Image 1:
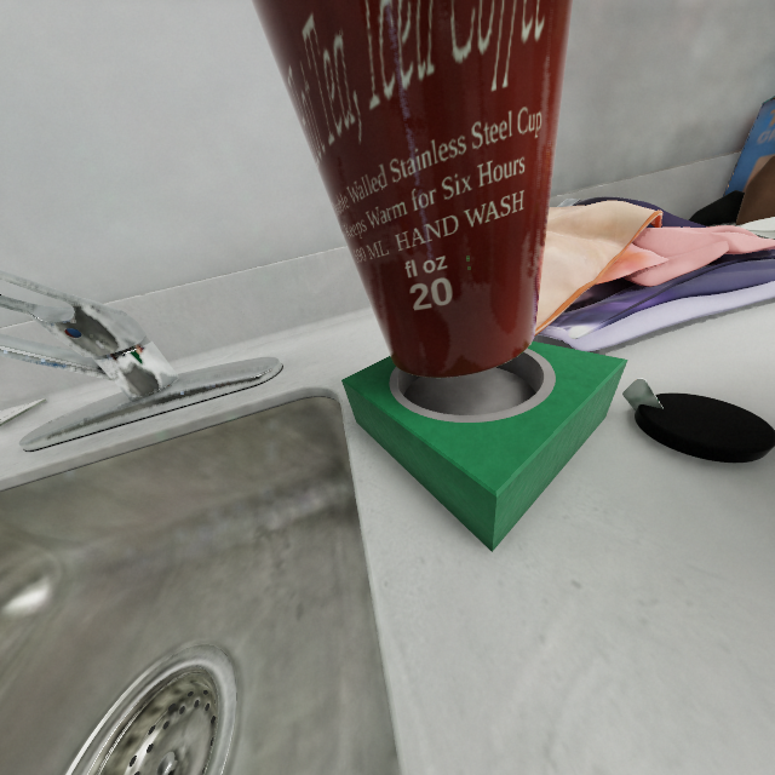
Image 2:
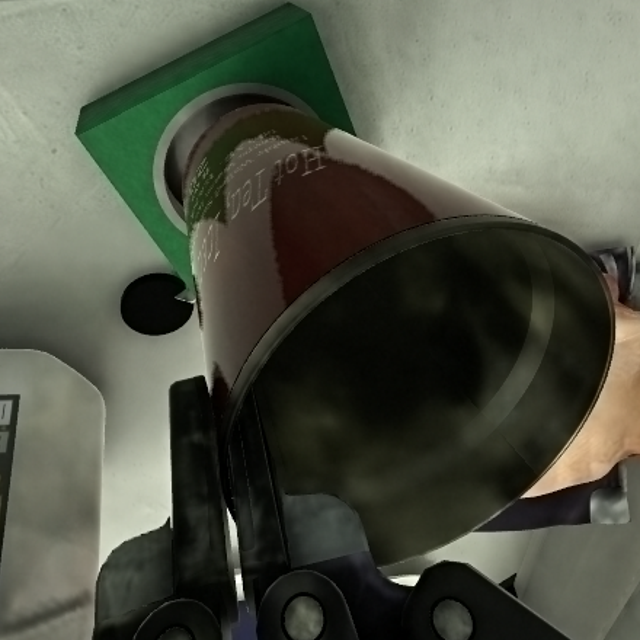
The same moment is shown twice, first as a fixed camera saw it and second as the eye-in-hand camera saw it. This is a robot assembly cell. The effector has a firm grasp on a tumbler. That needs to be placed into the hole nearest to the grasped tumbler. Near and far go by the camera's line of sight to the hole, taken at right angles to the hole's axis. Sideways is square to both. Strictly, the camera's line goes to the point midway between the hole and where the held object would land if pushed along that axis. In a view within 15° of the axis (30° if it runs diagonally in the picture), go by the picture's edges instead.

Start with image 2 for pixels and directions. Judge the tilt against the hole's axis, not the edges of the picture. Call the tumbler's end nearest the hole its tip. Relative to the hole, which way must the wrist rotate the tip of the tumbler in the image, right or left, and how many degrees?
Right, 3.7 degrees
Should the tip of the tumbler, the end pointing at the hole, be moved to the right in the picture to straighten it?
Yes
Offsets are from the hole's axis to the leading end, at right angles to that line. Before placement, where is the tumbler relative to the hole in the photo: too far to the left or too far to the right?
It's too far to the right.
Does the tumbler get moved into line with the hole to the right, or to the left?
left
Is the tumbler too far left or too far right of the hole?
right
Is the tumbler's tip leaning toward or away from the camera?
It's leaning away from the camera.
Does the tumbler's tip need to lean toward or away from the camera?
It needs to lean toward the camera.
